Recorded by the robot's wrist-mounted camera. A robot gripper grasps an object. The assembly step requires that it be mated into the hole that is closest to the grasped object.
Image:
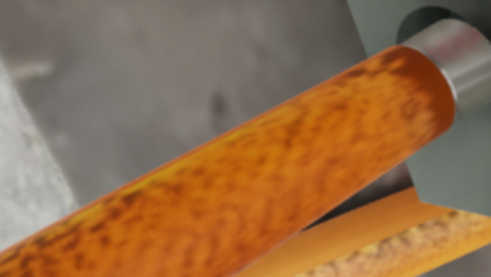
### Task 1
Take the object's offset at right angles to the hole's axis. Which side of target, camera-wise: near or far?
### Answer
Near.
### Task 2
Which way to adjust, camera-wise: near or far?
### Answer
Far.
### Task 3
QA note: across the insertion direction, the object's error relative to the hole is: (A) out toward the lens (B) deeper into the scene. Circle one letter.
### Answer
A
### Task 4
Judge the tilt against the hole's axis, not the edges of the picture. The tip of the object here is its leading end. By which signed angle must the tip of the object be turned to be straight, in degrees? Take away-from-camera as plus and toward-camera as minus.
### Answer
+6°
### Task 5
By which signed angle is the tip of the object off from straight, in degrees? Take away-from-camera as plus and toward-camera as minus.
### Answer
-6°
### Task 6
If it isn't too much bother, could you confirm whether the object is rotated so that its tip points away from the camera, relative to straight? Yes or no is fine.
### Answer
No
